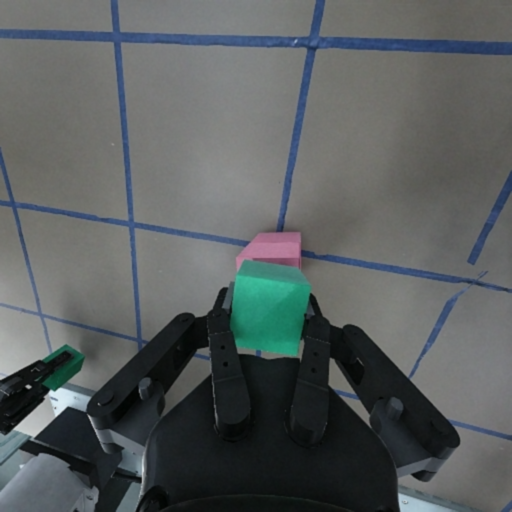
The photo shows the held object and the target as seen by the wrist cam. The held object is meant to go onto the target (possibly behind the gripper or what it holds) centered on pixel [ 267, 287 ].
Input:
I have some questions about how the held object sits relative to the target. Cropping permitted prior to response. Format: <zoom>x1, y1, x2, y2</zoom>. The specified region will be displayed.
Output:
<zoom>200, 220, 330, 350</zoom>
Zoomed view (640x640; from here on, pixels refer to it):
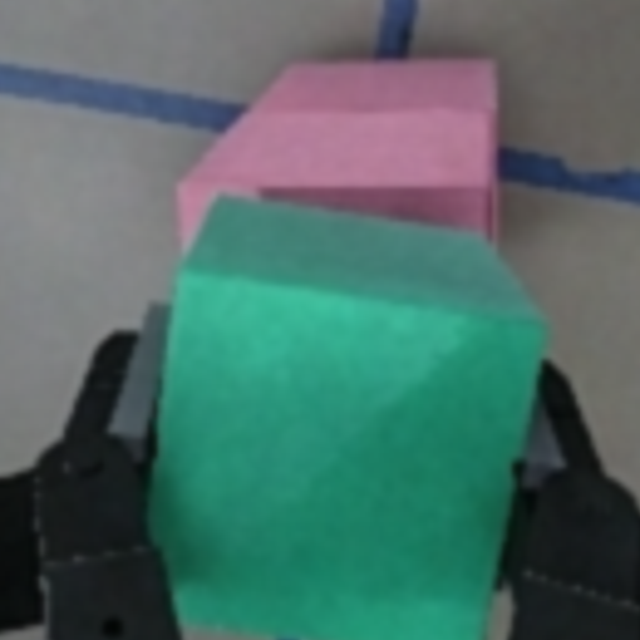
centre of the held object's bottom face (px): (327, 346)
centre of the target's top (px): (333, 334)
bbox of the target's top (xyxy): [174, 184, 490, 479]
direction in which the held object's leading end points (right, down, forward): [0.04, -0.18, 0.98]
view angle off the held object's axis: 20°
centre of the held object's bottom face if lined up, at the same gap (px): (325, 360)
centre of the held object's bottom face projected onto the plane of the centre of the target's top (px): (335, 320)

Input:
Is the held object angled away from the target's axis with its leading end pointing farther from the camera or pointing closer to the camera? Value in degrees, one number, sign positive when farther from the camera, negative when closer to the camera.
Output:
+9

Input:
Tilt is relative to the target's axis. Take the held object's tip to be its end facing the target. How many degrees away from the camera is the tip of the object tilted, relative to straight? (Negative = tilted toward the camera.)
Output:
9°

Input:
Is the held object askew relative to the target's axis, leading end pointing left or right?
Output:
left

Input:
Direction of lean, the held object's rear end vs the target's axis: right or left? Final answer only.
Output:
right

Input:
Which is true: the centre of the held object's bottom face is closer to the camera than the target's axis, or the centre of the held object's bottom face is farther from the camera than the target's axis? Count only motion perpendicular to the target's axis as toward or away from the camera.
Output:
closer

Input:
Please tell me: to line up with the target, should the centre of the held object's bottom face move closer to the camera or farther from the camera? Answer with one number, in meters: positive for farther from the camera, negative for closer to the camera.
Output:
+0.0029

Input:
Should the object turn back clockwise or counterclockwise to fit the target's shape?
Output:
counterclockwise

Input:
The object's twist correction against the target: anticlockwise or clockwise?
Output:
The twist correction is anticlockwise.
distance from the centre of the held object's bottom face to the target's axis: 0.0029 m
